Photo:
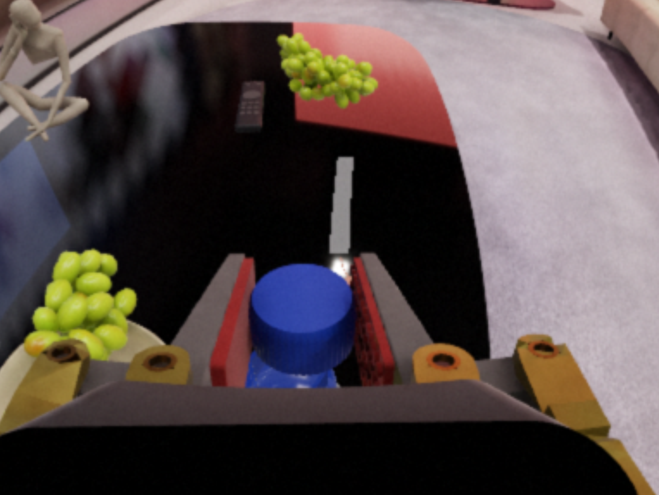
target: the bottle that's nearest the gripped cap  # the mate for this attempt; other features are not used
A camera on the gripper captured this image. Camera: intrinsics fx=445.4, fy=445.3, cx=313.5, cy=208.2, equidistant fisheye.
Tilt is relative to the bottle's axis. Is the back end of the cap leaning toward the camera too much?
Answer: No

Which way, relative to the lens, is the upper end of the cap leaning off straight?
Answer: Away from the lens

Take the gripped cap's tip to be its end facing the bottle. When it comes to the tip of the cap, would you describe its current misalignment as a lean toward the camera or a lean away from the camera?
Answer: Toward

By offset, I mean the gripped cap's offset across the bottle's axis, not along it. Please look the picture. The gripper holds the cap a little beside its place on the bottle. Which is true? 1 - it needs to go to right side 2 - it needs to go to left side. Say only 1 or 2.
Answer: 2

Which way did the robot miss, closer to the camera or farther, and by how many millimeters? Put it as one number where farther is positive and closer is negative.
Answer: +4.6 mm

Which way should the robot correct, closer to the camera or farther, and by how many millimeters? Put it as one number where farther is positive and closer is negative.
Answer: -4.6 mm

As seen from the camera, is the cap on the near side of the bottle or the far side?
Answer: far
